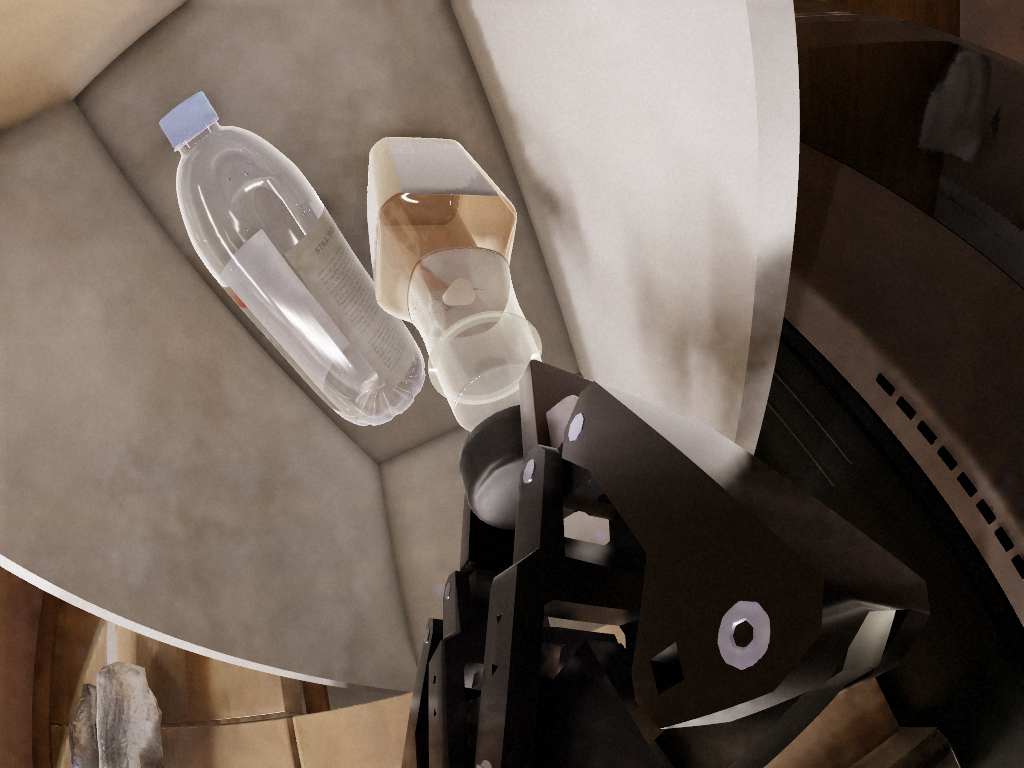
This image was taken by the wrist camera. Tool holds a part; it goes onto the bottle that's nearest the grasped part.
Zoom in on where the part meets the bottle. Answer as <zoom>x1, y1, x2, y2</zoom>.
<zoom>400, 350, 590, 540</zoom>
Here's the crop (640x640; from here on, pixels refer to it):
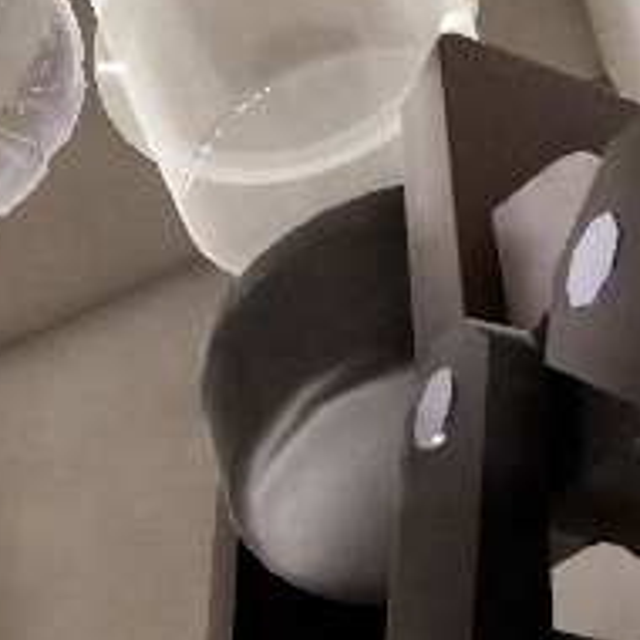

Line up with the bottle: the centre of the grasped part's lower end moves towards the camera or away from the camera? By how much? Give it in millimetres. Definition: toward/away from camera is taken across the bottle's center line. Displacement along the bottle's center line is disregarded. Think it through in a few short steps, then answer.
Leading end at (420, 343), bottle at (349, 177)
Gap along the axis ≈ 14.1 mm
Pushed straight on, it lands at (374, 229)
Its miss has a component of 57.3 px away from the camera
Scale that way ≈ 7.0 px/mm
Offset = 57.3 / 7.0 = 8.2 mm
Answer: Towards, 8.2 mm

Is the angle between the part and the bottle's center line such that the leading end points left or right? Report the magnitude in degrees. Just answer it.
Right, 4°

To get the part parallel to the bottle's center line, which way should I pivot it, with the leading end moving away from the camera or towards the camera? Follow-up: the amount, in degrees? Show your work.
If it were straight, the part would be seen about 55° from end-on
It's seen about 49° from end-on
Its back end leans 55 - 49 = 6° towards the camera, so its leading end points away from the camera
Answer: Towards, 6°
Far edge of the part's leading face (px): (469, 466)
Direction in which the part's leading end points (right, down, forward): [-0.20, -0.62, 0.76]
